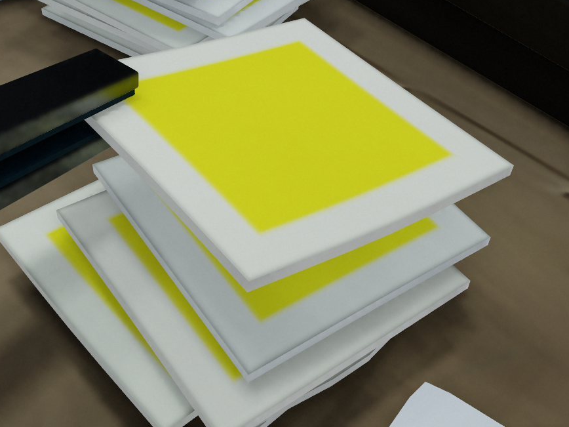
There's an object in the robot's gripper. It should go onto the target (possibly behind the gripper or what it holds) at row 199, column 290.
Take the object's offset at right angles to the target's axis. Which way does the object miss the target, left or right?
left
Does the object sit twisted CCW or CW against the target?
It sits twisted 3° CCW.
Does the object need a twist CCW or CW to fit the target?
It needs a 3° twist CW.
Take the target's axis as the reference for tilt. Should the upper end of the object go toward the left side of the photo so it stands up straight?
Yes
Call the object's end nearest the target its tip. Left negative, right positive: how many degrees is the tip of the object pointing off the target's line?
-3°
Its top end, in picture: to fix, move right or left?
left
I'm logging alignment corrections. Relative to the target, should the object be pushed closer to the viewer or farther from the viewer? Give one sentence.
It should be pushed farther from the viewer.
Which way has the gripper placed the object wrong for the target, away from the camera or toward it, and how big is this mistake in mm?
Toward the camera, 1.7 mm.
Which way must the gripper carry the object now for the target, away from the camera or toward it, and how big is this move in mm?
Away from the camera, 1.7 mm.
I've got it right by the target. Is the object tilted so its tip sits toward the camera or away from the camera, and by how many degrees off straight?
Tip toward the camera, 4°
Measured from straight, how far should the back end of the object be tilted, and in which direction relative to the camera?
4°, toward the camera
